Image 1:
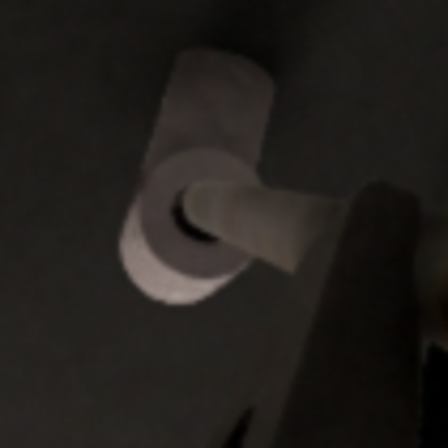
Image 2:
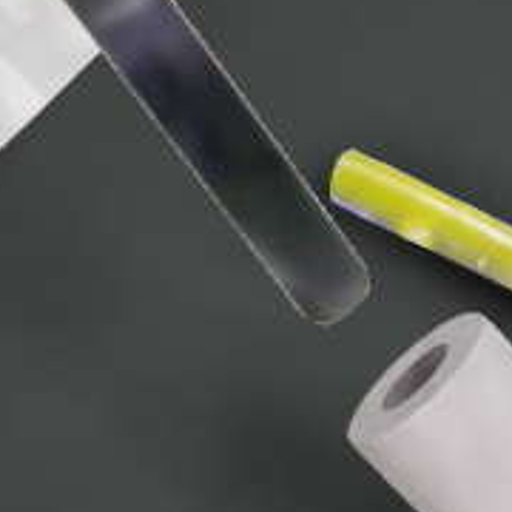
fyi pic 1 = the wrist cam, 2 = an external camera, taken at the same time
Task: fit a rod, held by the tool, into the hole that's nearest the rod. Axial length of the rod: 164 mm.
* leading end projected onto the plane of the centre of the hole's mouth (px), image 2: [415, 378]

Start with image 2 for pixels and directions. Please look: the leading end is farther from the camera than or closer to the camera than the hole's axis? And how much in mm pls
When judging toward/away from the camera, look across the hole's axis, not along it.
closer, 0.7 mm

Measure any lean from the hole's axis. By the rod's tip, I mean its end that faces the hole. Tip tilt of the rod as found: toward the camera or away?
As found, the tip is tilted 8° away from the camera.

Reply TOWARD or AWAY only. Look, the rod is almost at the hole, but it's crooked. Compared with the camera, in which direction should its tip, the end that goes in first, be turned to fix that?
TOWARD
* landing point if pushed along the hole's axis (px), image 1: [201, 216]
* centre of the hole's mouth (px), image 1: [204, 212]
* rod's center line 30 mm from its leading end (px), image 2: [155, 51]
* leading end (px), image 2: [344, 305]
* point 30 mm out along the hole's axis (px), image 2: [202, 155]
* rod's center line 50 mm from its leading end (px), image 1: [270, 223]
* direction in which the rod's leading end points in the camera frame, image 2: [0.56, 0.71, 0.43]
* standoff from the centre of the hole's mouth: 10.3 mm
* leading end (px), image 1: [210, 205]
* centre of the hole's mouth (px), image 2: [414, 377]

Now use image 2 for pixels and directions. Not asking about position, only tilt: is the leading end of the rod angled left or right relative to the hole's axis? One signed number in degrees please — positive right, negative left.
-7

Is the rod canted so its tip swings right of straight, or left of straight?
Left
